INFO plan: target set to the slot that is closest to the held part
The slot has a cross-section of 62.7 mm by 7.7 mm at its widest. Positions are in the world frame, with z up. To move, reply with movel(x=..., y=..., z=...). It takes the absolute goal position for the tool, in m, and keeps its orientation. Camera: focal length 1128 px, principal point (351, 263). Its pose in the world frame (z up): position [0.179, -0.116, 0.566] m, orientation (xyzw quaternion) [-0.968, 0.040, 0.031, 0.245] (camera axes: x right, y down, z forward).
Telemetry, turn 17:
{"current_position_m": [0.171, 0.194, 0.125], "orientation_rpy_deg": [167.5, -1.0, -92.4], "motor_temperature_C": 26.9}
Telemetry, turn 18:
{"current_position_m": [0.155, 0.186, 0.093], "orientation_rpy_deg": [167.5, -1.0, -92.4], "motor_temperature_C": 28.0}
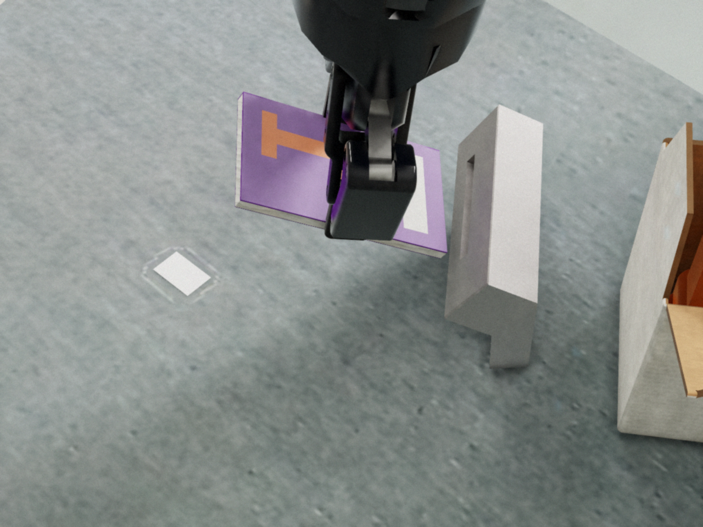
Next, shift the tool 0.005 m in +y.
movel(x=0.155, y=0.191, z=0.093)
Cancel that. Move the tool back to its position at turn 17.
movel(x=0.171, y=0.194, z=0.125)
